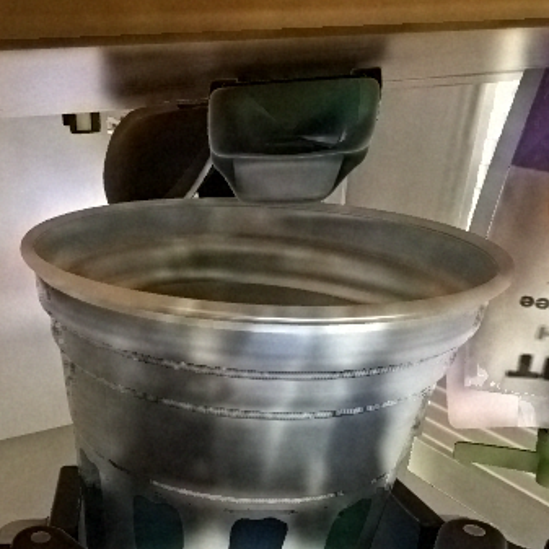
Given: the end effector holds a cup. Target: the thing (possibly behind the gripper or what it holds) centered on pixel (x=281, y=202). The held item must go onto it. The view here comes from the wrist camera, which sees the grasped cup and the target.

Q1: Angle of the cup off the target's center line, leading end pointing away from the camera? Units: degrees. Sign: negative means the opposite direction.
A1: -1
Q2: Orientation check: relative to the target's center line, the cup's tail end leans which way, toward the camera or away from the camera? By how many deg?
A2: 1° away
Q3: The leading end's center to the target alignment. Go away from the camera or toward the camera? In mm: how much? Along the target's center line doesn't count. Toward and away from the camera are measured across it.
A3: Can't tell exactly from this view: somewhere between 6 mm toward and 4 mm away. I'd look again from closer, or from another side.
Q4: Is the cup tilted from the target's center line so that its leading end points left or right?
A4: Right
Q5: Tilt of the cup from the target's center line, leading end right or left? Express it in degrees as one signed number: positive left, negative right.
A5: -4
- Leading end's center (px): (252, 233)
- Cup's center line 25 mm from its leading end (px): (239, 345)
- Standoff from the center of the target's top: 6 mm
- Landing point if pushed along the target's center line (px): (253, 203)
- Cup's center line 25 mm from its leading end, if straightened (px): (247, 346)
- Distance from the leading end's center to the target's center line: 6 mm
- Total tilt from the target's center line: 4°
